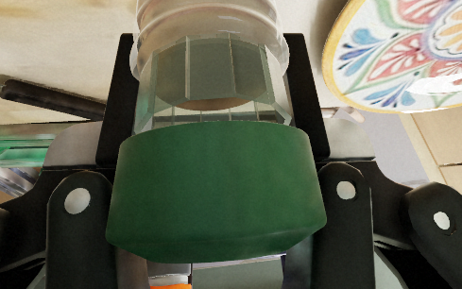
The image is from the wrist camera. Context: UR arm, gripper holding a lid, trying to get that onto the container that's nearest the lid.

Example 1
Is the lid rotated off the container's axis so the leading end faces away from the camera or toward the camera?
Toward

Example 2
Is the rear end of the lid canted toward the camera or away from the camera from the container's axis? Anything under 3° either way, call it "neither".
Away

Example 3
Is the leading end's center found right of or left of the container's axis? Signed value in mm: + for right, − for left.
0.2

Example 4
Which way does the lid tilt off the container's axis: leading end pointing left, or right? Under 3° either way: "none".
none

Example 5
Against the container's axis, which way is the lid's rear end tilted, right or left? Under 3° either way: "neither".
neither

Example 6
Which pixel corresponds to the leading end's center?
(216, 146)

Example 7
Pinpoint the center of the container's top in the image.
(215, 132)

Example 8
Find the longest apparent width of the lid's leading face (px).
189 px

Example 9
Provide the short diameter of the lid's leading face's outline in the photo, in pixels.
42 px

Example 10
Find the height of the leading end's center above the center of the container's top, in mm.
3.3 mm

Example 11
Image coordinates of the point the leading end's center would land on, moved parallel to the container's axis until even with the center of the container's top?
(215, 132)

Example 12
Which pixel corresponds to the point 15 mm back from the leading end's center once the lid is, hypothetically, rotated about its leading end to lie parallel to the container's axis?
(221, 223)
